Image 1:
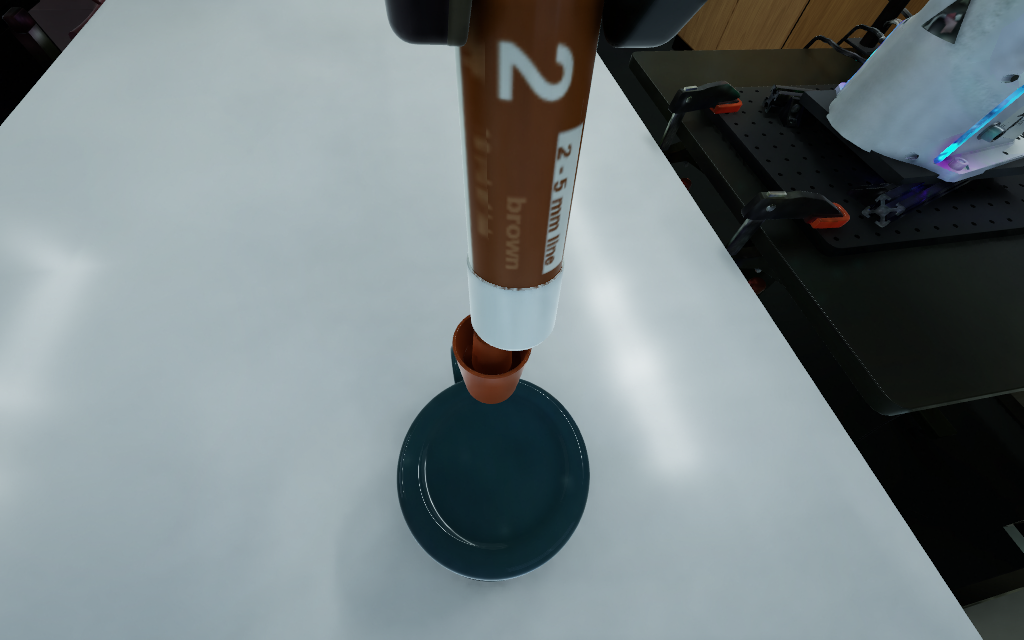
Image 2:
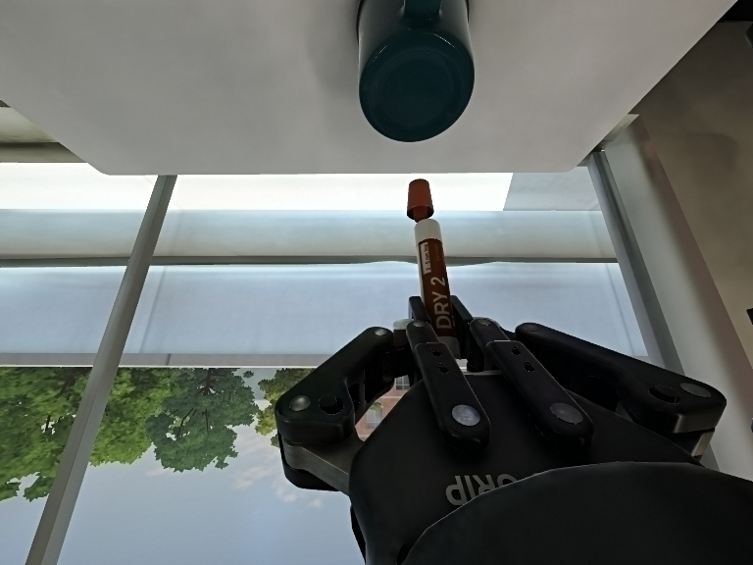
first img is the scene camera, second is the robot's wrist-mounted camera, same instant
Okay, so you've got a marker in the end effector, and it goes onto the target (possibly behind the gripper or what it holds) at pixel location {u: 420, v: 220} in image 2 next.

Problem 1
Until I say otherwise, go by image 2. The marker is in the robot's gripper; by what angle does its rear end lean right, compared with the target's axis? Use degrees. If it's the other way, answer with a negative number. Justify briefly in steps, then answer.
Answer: Leading end at (426, 227)
50 mm back along its center line: (435, 291)
If it were straight, that would be at (431, 297)
The difference has a component of 4.4 px right
At about 1.69 px/mm, that's 4.4 / 1.69 = 2.6 mm
Its rear end leans asin(2.6 / 50) = 3° that way, so its leading end points left
Final answer: 3

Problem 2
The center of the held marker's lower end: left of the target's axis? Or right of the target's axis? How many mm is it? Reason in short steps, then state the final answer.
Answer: Leading end at (426, 227), target at (420, 220)
Gap along the axis ≈ 4.7 mm
Pushed straight on, it lands at (426, 221)
Its miss has a component of 5.5 px right
Scale that way ≈ 1.49 px/mm
Offset = 5.5 / 1.49 = 3.7 mm
Final answer: Right, 3.7 mm

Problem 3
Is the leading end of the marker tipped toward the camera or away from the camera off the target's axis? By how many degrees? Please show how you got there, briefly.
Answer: Leading end at (426, 227)
50 mm back along its center line: (435, 291)
If it were straight, that would be at (431, 297)
The difference has a component of 4.2 px toward the camera
At about 0.46 px/mm, that's 4.2 / 0.46 = 9.1 mm
Its rear end leans asin(9.1 / 50) = 10° that way, so its leading end points away from the camera
Final answer: Away, 10 degrees

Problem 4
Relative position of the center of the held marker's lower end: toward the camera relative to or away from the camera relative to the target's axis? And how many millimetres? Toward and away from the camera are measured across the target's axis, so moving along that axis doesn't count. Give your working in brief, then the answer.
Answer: Image 2: leading end at (426, 227), target at (420, 220)
Image 1: leading end at (512, 320), target at (492, 329)
Let g be the gap along the axis, d the offset away from image 2's camera, and s the offset to the right in image 2
s ≈ 3.7 mm
In image 2 it looks 5.1 mm out along the axis: 0.85 g + 0.52 d - 0.01 s = 5.1
In image 1 it looks 2.0 mm out along the axis: 0.51 g - 0.79 d + 0.34 s = 2.0
Solving: g = 4.7 mm, d = 2.1 mm
Final answer: Away, 2.1 mm
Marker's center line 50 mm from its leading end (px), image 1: (528, 26)
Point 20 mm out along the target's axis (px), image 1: (494, 272)
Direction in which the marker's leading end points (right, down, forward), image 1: [-0.03, 0.68, 0.73]
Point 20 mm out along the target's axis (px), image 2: (422, 246)
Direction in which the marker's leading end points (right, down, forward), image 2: [-0.01, -0.87, 0.50]
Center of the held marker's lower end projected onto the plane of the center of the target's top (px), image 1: (511, 331)

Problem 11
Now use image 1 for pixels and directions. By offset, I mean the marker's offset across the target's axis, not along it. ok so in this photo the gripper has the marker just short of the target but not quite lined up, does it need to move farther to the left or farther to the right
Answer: farther to the left

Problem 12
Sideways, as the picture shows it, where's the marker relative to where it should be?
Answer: Too far right
